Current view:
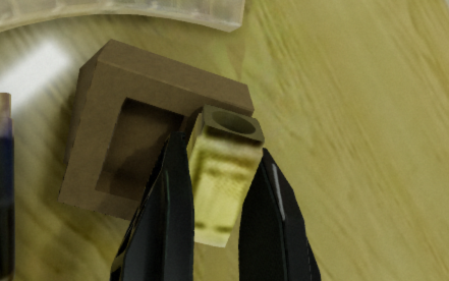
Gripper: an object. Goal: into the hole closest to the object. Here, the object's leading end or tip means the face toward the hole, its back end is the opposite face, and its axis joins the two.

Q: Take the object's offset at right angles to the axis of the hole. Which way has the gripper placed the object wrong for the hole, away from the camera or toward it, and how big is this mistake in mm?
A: Toward the camera, 3.3 mm.
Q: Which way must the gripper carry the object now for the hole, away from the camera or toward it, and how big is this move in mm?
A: Away from the camera, 3.3 mm.
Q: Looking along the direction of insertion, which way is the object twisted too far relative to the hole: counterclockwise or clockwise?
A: counterclockwise
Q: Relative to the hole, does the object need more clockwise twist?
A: Yes.
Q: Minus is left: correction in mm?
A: -26.8 mm
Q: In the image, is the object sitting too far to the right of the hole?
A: Yes
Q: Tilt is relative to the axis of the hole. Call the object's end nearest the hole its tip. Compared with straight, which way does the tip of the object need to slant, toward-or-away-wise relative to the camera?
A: Toward the camera
